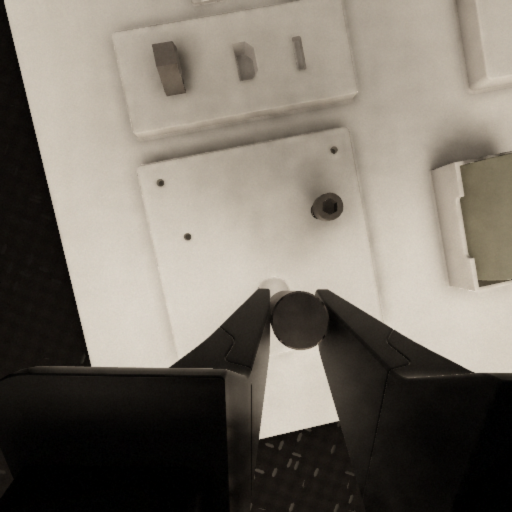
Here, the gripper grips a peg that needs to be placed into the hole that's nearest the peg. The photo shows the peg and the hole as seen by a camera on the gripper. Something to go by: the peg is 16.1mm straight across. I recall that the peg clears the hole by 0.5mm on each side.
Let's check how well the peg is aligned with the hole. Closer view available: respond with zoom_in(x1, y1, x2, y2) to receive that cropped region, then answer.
zoom_in(220, 250, 360, 390)
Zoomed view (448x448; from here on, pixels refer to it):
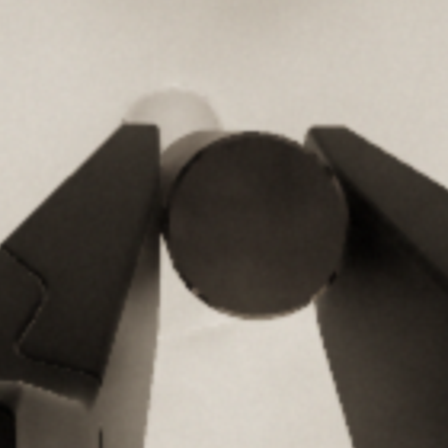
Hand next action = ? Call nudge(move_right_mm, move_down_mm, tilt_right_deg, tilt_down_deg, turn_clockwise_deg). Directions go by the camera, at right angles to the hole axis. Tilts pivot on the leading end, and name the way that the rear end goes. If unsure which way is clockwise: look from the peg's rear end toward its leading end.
nudge(-1.7, -2.0, 4, 9, 0)
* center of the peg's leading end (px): x=209, y=190
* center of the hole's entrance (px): x=171, y=137
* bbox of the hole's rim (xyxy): [119, 85, 224, 189]
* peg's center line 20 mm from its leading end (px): x=224, y=200
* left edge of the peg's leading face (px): x=149, y=190
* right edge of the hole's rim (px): x=224, y=137
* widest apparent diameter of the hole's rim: 106 px
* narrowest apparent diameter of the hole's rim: 103 px
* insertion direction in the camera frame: [-0.06, -0.05, 1.00]
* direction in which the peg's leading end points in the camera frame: [0.01, 0.10, 0.99]
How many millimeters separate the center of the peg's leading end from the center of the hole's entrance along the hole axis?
Unclear when looking along the axis: roughly 27 to 45 mm. A side view would help.
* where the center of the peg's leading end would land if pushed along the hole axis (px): x=182, y=150
